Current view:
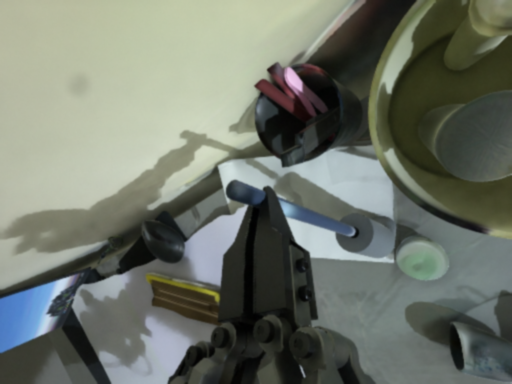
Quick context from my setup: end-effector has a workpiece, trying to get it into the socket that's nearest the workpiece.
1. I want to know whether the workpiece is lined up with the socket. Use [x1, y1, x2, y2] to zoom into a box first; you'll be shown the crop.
[280, 170, 380, 270]
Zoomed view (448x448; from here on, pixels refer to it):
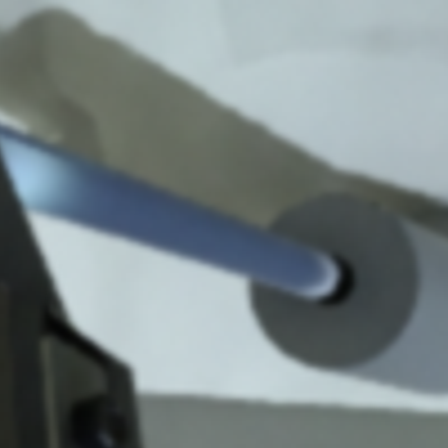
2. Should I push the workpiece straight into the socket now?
No. Tilt the workpiece's tail end 5° away from the camera, pivoting on its leading end. Then guide it straight in.
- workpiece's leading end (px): (316, 274)
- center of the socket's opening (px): (329, 279)
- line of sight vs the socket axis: 24°
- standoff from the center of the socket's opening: 6 mm
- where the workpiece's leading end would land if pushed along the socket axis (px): (329, 279)
